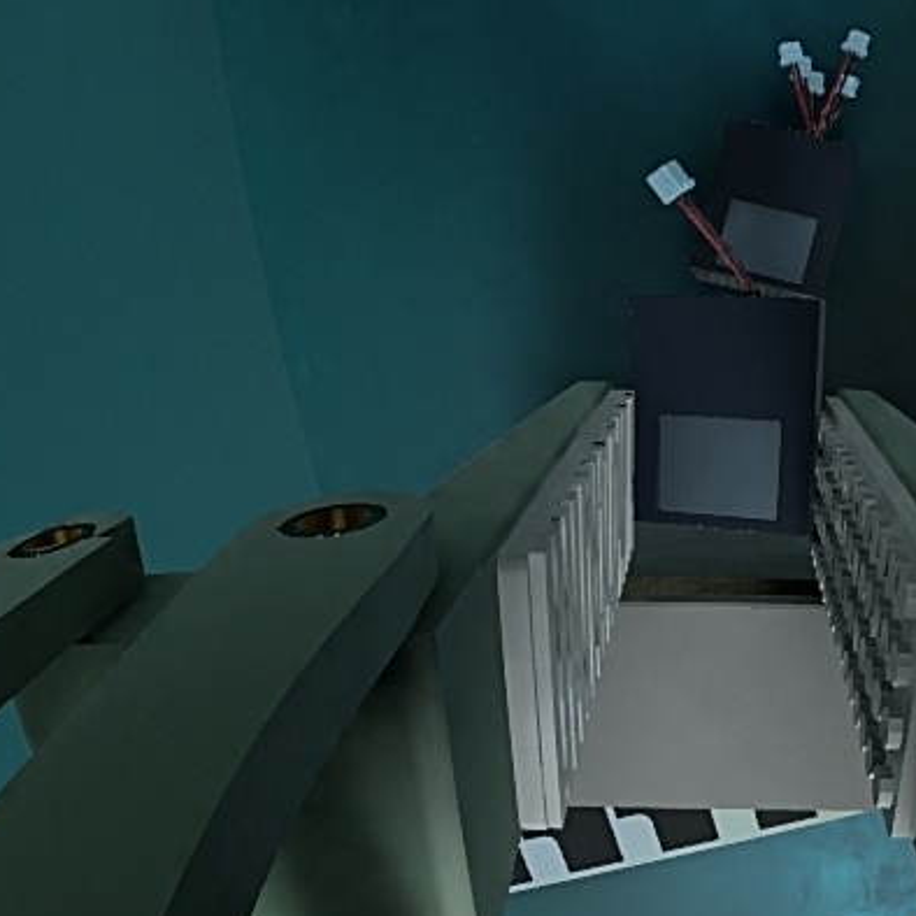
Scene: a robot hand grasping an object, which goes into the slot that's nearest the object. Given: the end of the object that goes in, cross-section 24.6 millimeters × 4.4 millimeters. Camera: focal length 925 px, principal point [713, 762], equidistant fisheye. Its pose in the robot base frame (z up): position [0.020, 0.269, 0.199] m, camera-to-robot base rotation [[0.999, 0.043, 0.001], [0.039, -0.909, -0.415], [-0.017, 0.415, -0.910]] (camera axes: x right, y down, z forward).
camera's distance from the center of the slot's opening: 13.4 cm
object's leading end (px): [720, 525]
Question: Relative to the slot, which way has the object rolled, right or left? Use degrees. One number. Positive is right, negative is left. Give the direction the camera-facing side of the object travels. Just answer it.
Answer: -15.9
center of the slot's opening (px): [722, 585]
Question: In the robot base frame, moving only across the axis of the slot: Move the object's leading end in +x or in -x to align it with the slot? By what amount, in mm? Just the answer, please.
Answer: 0.4 mm +x
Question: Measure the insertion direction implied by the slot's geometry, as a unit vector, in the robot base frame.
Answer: [0.03, -1.00, 0.00]
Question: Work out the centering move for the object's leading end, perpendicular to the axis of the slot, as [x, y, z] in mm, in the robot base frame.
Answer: [0.4, 0.0, -7.8]
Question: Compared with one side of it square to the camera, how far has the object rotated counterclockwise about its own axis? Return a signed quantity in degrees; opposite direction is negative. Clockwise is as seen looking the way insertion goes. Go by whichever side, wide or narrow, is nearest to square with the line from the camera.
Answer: -15.8
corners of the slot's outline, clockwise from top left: [621, 577], [823, 580], [831, 597], [613, 593]
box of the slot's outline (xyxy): [613, 577, 831, 597]
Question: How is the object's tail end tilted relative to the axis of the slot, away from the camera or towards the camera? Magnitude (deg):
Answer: 1.6° towards
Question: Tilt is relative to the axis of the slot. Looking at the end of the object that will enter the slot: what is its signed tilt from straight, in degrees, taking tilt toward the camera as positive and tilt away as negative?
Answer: -1.6°
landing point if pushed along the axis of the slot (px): [719, 599]
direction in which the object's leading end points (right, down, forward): [-0.03, 0.90, 0.44]
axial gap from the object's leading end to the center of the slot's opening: 10.3 mm
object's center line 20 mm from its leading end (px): [725, 375]
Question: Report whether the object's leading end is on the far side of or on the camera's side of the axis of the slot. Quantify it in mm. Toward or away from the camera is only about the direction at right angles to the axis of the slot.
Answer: 7.8 mm to the camera's side
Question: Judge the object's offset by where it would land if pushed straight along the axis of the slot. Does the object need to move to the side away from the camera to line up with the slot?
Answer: Yes
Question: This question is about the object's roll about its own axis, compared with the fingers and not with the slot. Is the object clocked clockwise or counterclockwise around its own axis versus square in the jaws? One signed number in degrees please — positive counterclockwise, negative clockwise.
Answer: -16.4
